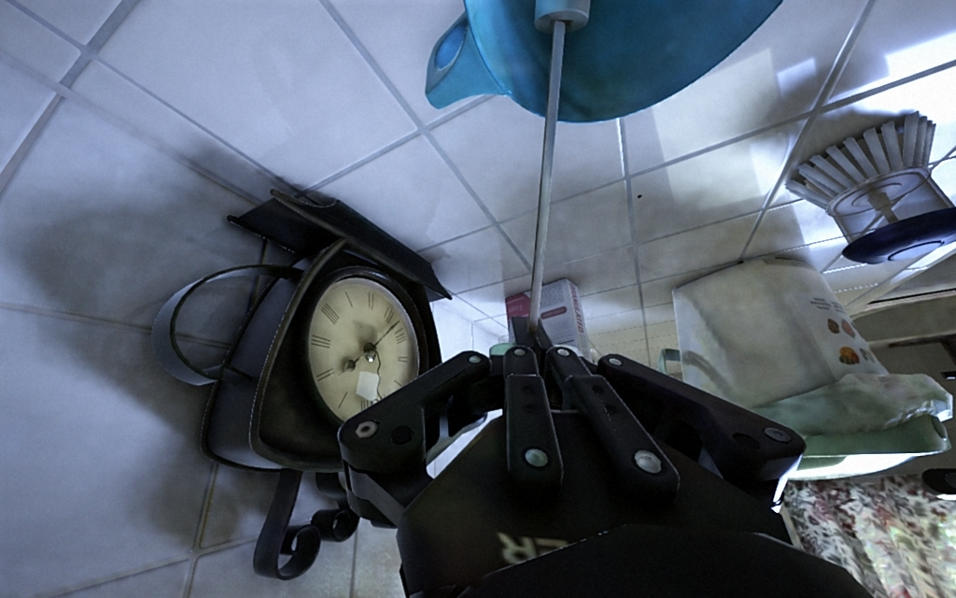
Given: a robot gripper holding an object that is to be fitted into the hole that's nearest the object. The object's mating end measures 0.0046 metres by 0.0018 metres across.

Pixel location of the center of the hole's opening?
[560, 23]
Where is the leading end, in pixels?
[559, 22]
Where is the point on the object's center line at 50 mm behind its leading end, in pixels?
[545, 174]
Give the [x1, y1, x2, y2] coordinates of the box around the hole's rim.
[547, 19, 574, 26]
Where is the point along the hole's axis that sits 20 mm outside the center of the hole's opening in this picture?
[554, 87]
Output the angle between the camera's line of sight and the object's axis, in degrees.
68.8 degrees
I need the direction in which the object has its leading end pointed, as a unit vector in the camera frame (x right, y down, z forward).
[0.03, -0.94, -0.33]
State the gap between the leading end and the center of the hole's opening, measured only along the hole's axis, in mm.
1.2 mm
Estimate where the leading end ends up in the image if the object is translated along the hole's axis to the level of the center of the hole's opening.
[559, 18]
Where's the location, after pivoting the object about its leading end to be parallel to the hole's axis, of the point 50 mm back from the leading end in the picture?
[545, 174]
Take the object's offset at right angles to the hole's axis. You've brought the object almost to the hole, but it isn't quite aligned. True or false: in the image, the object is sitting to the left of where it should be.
True
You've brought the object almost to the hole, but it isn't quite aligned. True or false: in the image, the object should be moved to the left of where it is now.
False
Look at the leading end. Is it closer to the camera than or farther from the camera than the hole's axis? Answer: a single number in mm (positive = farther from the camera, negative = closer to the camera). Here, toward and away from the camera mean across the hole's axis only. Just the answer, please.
-4.1
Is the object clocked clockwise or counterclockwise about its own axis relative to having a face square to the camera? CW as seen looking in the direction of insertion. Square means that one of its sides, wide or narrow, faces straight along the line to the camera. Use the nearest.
clockwise
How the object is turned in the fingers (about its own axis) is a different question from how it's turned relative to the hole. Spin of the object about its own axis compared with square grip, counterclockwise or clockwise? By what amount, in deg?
Can't tell exactly from this view: probably between 29.0 degrees clockwise and 6.0 degrees counterclockwise. A closer look or another angle would help.
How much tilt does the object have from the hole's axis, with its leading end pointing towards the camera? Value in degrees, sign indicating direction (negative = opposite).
-1.3
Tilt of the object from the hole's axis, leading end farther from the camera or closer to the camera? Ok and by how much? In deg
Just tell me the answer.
farther, 1.3 degrees
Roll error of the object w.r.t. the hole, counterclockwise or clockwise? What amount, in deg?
Hard to tell from this view: somewhere between 31.0 degrees clockwise and 4.0 degrees counterclockwise. I'd look again from closer, or from another side.
